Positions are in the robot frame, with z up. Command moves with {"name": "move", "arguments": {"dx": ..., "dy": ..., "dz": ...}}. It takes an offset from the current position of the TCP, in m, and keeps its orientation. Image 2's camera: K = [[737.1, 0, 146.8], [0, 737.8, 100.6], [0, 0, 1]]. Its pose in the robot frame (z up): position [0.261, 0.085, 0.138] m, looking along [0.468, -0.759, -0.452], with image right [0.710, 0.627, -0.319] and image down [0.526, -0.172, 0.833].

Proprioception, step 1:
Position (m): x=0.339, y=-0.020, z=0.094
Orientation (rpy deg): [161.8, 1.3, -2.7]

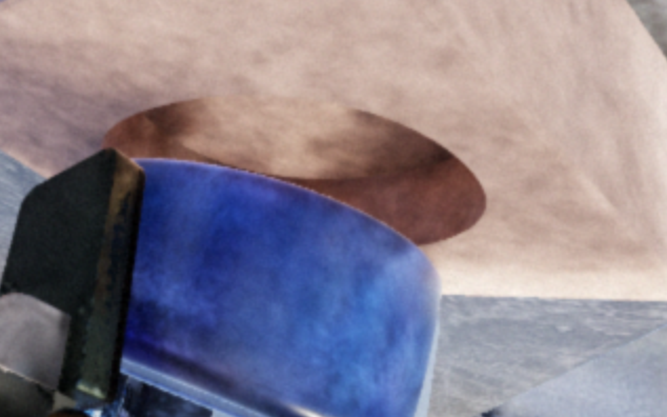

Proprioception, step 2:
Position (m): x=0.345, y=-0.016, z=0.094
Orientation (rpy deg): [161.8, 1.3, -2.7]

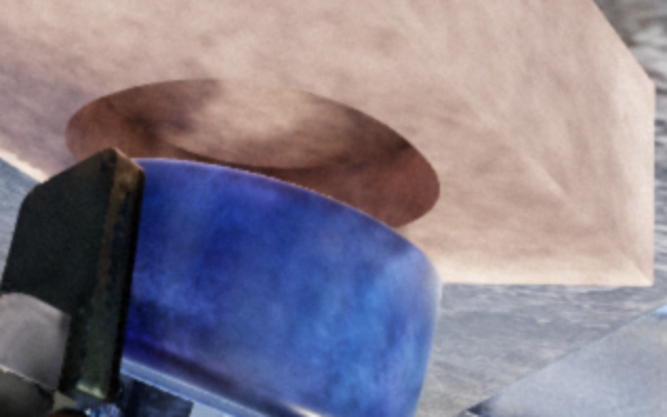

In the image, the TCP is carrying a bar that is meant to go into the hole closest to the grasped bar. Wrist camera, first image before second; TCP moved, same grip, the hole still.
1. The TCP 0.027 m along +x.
{"name": "move", "arguments": {"dx": 0.027, "dy": 0.000, "dz": 0.000}}
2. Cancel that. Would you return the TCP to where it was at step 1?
{"name": "move", "arguments": {"dx": -0.006, "dy": -0.004, "dz": 0.000}}
